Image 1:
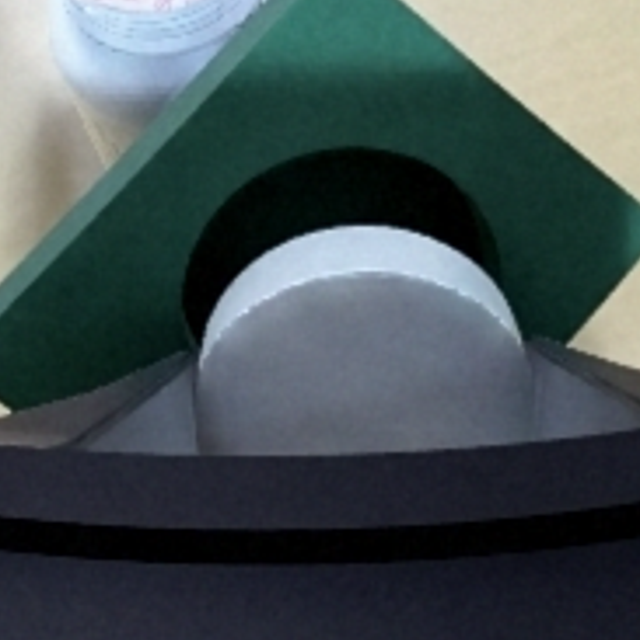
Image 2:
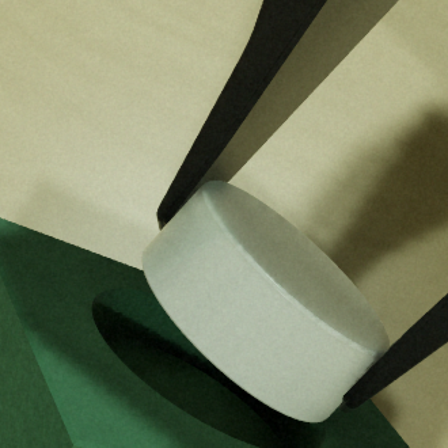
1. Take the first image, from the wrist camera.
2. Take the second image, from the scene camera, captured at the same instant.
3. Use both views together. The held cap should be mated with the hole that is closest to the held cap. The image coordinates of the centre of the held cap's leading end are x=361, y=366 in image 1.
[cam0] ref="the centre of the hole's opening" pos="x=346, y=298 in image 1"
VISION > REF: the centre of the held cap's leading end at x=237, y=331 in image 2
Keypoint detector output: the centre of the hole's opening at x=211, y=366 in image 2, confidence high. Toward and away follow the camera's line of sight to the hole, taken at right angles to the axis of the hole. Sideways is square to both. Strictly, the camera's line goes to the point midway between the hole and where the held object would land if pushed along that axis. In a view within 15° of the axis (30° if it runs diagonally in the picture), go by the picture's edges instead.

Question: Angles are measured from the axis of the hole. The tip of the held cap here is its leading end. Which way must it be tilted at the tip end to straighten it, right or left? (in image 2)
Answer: right
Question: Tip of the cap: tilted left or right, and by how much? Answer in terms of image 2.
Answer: Left by 10°
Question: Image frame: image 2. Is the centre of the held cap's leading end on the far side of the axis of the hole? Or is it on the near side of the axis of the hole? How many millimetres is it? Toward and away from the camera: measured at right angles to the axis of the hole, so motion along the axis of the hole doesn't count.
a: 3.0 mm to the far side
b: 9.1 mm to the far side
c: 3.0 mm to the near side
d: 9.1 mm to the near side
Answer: b
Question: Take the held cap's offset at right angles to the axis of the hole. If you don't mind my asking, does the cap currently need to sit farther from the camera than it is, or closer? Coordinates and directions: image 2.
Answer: closer
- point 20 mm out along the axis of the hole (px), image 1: x=376, y=351
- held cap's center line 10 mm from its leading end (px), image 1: x=363, y=398
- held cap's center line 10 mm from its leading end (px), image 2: x=274, y=291
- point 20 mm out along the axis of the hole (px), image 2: x=271, y=271
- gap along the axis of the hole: 5.0 mm
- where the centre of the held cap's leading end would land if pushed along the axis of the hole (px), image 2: x=223, y=353
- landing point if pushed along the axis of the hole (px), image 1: x=354, y=353
